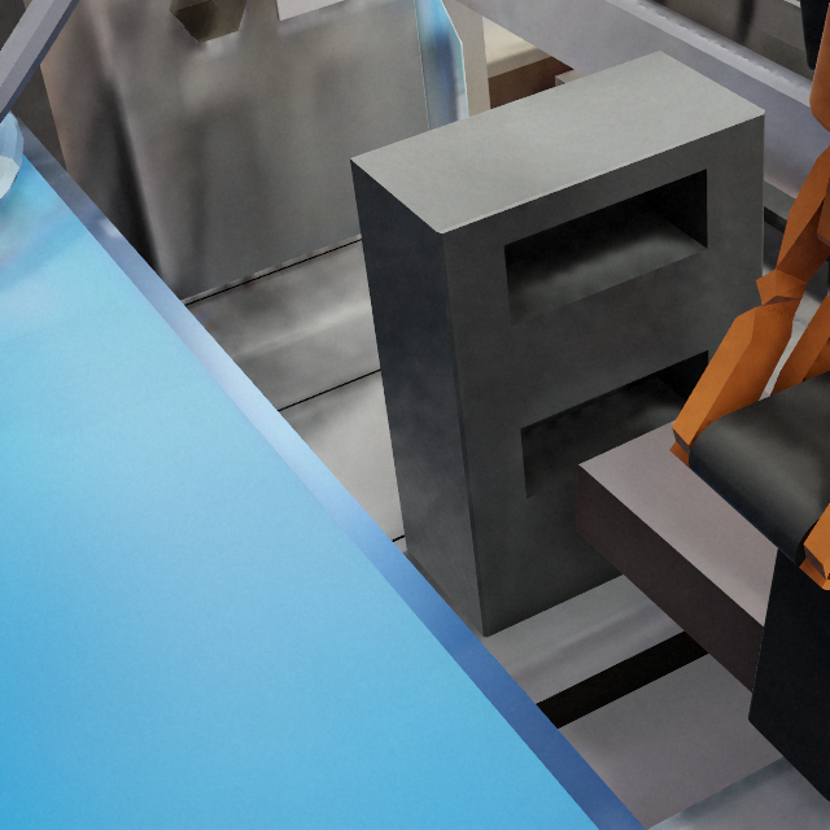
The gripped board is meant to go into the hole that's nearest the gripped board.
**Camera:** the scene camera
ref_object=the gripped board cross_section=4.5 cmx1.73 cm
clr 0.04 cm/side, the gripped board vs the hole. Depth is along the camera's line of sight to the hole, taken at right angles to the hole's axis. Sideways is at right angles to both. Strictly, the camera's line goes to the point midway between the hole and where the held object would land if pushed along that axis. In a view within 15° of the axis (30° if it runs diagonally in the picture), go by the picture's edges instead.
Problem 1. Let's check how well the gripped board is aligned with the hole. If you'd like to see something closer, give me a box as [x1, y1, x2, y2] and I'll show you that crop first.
[400, 220, 830, 650]
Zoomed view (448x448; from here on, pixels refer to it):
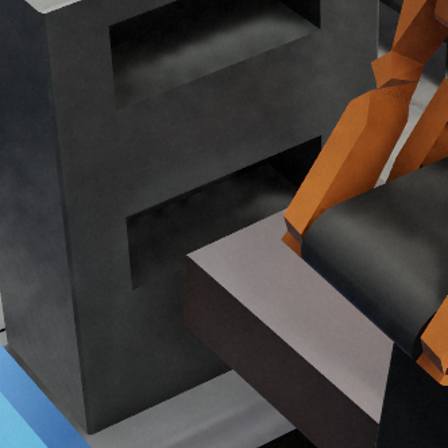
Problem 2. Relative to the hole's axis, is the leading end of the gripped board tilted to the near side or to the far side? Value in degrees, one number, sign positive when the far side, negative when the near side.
-6.3
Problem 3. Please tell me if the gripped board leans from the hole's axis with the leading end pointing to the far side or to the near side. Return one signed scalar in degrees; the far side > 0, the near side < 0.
-6.3
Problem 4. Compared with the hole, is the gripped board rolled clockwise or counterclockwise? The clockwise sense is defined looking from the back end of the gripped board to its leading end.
Clockwise
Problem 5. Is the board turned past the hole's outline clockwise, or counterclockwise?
clockwise
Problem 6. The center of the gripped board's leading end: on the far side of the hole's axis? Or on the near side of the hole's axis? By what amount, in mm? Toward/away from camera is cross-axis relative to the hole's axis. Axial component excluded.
1.0 mm to the far side
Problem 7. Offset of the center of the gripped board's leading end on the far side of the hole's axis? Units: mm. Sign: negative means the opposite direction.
1.0
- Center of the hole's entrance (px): (227, 212)
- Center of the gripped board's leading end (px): (277, 245)
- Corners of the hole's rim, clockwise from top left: (125, 217), (321, 135), (322, 207), (132, 290)
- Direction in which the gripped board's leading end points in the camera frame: [-0.55, -0.52, 0.66]
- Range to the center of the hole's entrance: 36.2 cm
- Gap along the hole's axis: 14.8 mm
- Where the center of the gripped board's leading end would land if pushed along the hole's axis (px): (235, 208)
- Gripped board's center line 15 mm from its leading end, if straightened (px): (323, 286)
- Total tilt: 6.4°
